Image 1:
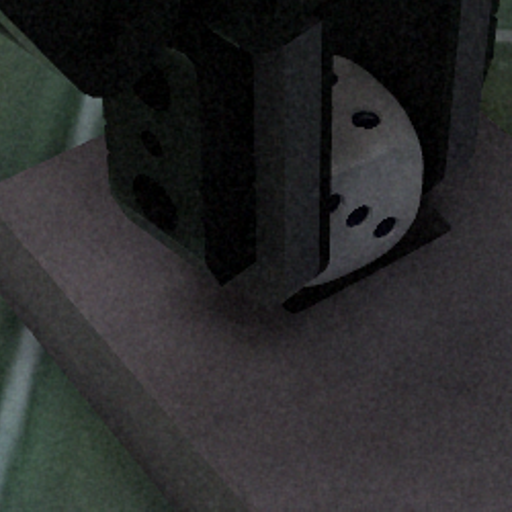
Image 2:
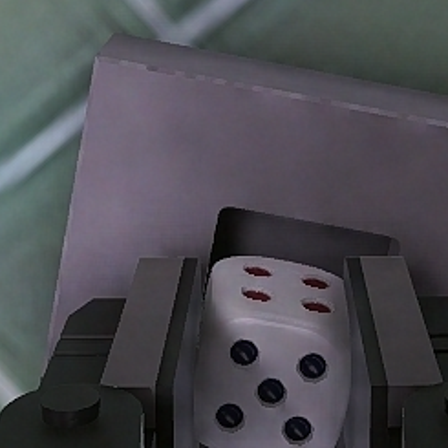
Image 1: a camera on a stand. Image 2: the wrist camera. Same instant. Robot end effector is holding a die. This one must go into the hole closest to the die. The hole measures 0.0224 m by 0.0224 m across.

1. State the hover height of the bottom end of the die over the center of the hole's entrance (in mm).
1.2 mm
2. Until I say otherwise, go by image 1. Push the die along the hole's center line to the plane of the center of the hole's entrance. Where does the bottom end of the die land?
(310, 232)
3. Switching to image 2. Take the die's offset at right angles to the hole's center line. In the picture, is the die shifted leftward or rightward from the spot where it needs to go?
It's shifted leftward.
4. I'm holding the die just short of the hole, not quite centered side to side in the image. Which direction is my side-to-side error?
Leftward.
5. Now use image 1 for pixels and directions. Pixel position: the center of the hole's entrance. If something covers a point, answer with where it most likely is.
(315, 213)
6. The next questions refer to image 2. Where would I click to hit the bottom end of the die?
(271, 324)
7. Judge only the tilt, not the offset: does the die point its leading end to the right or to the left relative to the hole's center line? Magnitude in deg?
left, 1.2 degrees
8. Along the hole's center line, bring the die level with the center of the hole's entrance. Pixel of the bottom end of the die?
(272, 320)
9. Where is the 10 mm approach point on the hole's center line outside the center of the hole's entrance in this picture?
(292, 340)
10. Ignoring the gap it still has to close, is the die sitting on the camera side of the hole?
No
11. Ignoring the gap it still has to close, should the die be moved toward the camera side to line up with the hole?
Yes
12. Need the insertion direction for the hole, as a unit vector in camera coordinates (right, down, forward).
[0.00, -0.18, 0.98]
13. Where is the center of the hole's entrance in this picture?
(293, 308)
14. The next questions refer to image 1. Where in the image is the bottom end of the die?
(309, 225)
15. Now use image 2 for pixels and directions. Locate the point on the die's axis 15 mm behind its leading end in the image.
(271, 382)
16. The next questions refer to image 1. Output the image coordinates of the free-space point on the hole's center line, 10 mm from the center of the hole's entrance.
(314, 148)
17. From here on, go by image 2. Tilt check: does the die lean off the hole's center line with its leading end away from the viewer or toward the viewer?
toward
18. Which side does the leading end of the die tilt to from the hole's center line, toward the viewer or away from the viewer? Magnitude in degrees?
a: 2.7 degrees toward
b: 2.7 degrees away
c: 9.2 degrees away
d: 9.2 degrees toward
a
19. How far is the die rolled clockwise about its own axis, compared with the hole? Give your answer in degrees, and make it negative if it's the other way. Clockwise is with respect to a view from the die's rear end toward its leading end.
1.4
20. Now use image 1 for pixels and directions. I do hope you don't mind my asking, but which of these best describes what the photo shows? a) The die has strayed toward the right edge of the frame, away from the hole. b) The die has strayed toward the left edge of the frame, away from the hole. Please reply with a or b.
b
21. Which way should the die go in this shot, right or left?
It should go right.
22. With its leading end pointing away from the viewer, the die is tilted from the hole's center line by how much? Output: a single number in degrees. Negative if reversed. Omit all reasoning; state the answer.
1.2
